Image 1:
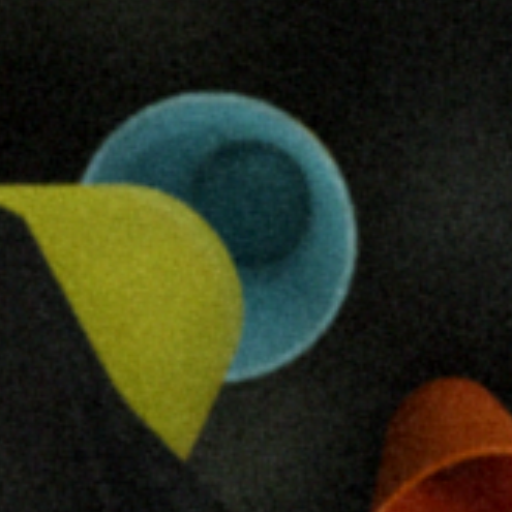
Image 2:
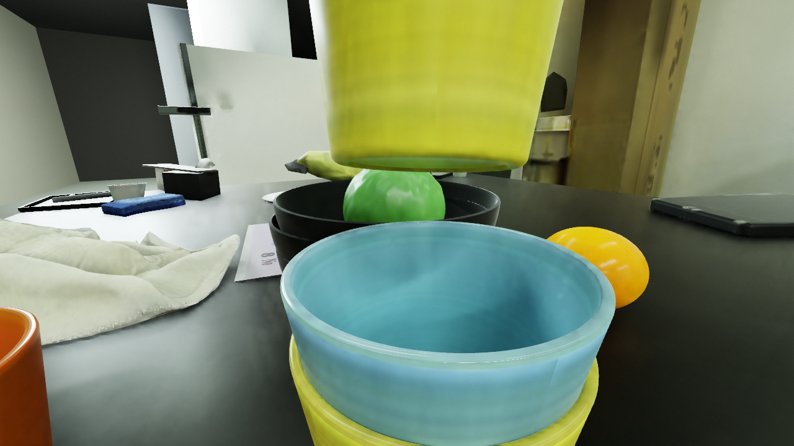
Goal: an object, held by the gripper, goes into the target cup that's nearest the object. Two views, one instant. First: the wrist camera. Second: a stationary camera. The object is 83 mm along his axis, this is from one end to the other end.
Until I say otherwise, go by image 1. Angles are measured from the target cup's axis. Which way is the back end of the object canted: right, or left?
It's canted left.
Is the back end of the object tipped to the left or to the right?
left
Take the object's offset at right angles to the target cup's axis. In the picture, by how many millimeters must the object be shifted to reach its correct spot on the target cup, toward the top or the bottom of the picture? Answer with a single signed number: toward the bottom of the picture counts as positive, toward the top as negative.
-10 mm
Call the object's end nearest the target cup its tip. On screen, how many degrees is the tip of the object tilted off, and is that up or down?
3°, up
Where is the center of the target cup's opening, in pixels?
(206, 243)
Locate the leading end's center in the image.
(133, 299)
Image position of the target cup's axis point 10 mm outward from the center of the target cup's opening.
(198, 251)
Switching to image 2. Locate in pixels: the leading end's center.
(426, 167)
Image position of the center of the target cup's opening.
(436, 259)
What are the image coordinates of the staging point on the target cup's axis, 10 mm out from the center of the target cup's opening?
(437, 222)
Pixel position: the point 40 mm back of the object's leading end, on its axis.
(431, 23)
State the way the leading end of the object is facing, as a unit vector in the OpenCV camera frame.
[-0.03, 0.99, 0.11]
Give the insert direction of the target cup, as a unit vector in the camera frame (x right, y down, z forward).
[0.01, 0.96, 0.27]
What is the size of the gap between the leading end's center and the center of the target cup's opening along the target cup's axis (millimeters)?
23 mm
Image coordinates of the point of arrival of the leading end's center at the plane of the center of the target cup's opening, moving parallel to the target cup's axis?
(425, 240)
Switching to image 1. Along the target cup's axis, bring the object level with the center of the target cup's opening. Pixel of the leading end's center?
(161, 276)
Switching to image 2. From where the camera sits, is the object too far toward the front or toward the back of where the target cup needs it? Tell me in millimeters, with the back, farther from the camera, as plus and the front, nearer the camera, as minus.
+15 mm
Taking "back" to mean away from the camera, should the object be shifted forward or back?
forward
